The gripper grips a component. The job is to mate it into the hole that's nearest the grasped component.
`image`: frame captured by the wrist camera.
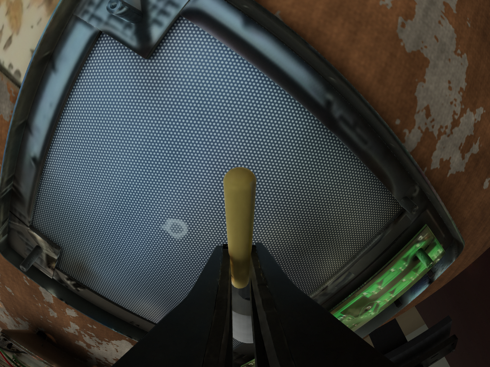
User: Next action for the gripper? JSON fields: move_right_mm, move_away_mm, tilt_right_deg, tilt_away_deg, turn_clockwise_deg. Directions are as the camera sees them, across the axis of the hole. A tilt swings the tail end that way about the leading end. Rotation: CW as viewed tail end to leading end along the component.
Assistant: {"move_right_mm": 4.8, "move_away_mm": -0.1, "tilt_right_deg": -1, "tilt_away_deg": 8, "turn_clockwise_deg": 0}
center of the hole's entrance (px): (250, 288)
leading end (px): (240, 281)
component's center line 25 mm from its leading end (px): (239, 257)
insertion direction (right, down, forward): [0.00, 0.78, 0.62]
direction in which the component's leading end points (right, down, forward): [-0.01, 0.69, 0.72]
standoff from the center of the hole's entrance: 5.9 mm
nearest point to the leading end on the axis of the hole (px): (250, 282)
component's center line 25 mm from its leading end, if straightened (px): (238, 249)
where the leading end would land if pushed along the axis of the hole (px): (240, 287)
